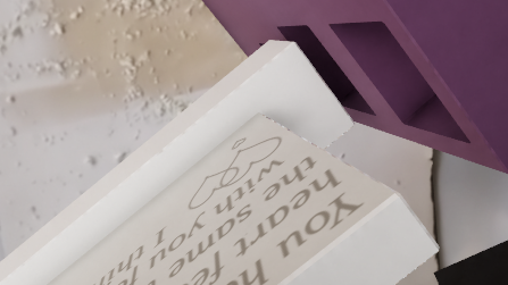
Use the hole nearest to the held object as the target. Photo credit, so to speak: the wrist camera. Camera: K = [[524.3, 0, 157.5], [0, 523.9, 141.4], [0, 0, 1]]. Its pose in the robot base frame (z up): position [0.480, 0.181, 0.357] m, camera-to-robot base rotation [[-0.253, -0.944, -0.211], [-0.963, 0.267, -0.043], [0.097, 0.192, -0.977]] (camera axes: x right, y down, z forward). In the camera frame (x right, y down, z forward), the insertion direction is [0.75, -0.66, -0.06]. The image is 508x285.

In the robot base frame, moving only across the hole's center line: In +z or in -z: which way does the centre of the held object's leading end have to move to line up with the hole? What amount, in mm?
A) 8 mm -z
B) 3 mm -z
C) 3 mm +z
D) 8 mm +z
C
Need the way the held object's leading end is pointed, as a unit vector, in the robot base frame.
[0.42, -0.91, 0.02]
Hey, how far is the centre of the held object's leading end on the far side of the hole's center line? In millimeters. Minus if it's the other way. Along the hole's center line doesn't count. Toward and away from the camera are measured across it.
3
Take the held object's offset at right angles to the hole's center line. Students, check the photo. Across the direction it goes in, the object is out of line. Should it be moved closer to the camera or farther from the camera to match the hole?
Closer
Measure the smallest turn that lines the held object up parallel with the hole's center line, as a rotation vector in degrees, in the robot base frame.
[1, 1, 2]
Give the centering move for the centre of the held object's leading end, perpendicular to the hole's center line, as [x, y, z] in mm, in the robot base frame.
[0.8, 0.4, 3.3]
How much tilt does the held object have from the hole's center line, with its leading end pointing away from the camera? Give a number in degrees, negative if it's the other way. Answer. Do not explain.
-1
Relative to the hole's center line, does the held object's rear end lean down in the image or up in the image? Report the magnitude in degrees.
up, 2 degrees
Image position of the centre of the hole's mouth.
(324, 69)
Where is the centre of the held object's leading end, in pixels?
(311, 79)
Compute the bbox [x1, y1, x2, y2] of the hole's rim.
[276, 25, 377, 116]
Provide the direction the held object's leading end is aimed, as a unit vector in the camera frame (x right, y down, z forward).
[0.77, -0.63, -0.07]
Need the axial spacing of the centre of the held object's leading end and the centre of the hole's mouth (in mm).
6 mm
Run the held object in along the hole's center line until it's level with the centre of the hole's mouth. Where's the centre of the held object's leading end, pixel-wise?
(322, 70)
